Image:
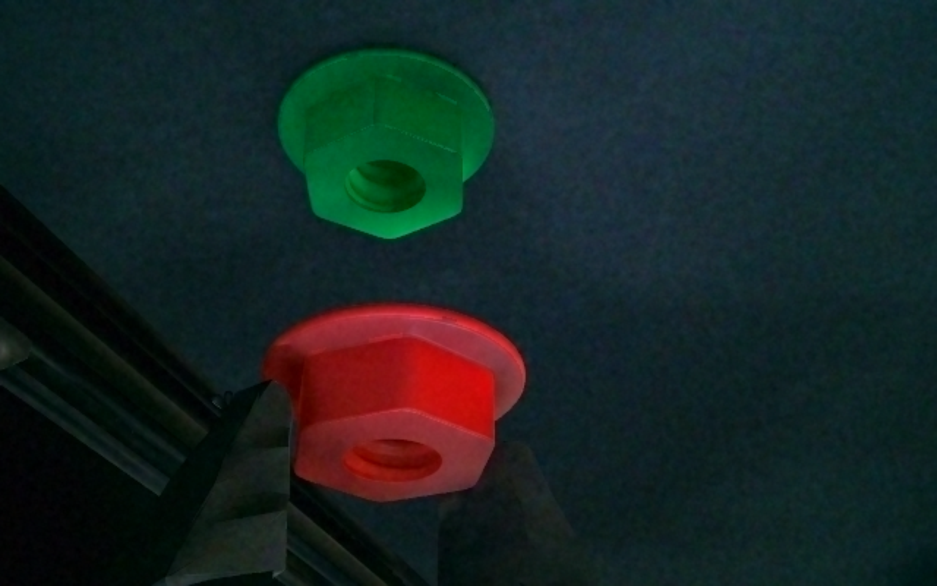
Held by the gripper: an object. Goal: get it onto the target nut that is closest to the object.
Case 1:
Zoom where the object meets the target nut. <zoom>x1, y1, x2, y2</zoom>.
<zoom>200, 66, 720, 586</zoom>
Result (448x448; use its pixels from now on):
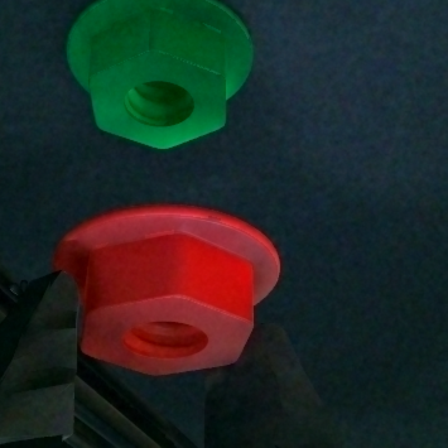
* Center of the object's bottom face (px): (167, 264)
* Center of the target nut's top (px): (158, 104)
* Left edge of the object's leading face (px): (53, 261)
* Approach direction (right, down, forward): [-0.02, -0.82, 0.57]
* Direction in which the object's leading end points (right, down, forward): [-0.02, -0.82, 0.57]
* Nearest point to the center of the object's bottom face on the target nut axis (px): (153, 273)
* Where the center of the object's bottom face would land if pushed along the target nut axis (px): (170, 94)

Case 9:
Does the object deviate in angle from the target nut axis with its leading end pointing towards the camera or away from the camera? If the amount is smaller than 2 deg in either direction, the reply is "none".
none

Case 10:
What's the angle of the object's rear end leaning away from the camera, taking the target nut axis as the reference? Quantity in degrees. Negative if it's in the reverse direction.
0

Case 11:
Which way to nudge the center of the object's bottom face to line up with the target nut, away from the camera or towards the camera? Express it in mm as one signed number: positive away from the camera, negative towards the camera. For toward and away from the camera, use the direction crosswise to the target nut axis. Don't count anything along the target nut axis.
2.9

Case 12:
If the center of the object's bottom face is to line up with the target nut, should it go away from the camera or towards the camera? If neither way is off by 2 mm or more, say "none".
Away

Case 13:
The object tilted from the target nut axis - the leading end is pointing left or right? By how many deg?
0 deg
